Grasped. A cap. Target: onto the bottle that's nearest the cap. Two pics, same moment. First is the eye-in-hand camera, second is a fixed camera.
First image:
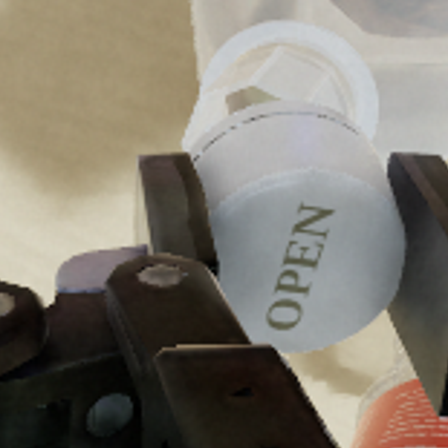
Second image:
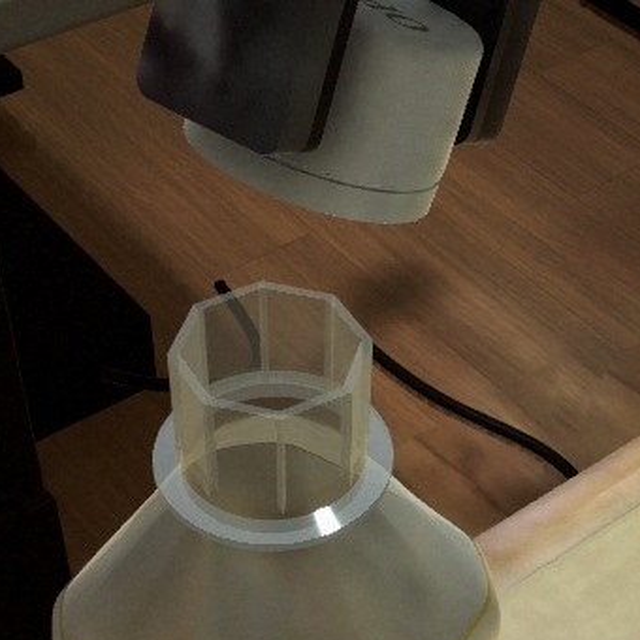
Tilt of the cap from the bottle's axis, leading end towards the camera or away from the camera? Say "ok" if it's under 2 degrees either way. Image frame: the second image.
towards
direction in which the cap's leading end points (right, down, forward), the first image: [0.02, -0.53, 0.84]
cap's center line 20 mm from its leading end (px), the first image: (298, 263)
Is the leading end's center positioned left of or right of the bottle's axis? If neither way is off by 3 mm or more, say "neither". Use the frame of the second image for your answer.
right
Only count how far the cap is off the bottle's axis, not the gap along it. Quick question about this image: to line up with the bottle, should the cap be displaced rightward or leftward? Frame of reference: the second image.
It should be displaced leftward.
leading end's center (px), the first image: (277, 195)
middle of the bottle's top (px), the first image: (253, 150)
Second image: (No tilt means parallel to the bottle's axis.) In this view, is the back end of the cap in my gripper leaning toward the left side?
No
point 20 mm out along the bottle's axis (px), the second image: (267, 219)
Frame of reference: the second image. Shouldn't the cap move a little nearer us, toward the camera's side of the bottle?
Yes
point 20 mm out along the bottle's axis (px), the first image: (216, 198)
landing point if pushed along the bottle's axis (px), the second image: (308, 299)
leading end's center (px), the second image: (308, 166)
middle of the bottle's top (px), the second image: (271, 346)
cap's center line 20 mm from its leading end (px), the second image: (361, 5)
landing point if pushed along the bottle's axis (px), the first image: (312, 143)
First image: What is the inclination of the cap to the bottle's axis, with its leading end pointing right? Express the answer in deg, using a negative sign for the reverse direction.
-24.2
